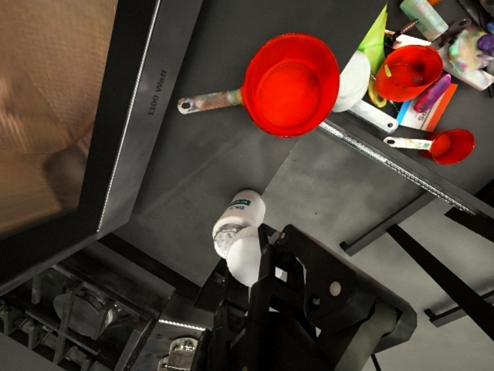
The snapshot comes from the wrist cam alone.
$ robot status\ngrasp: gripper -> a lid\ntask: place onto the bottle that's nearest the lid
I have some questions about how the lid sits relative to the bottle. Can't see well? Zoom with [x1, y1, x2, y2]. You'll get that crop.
[160, 190, 330, 360]
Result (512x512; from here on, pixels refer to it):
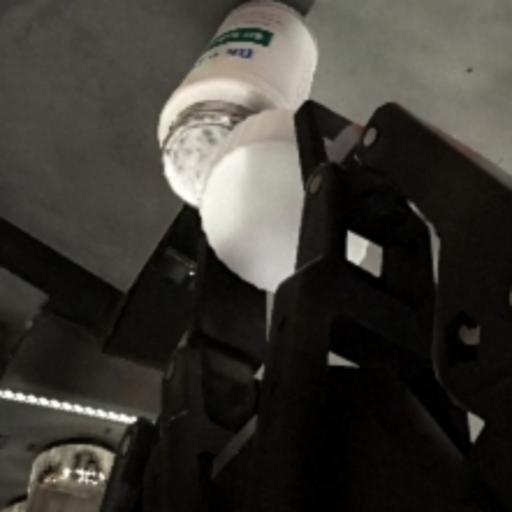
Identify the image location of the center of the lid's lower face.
x=291, y=183
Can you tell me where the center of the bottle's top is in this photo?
x=215, y=167
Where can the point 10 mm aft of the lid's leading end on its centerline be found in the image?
x=287, y=201
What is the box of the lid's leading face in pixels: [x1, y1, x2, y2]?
[214, 107, 373, 255]
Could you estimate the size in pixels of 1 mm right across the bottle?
2.9
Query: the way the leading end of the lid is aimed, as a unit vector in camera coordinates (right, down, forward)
[0.19, -0.18, 0.97]
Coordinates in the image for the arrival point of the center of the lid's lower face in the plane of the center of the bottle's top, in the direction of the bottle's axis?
x=294, y=170
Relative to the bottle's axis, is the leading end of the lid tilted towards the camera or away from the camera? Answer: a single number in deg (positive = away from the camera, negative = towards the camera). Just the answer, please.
+6.8
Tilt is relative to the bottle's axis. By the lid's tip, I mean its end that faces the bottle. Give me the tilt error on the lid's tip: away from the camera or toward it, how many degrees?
Away from the camera, 6.8°
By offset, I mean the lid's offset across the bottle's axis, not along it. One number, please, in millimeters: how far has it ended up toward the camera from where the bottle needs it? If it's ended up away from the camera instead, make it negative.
+10.1 mm
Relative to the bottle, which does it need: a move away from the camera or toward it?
away
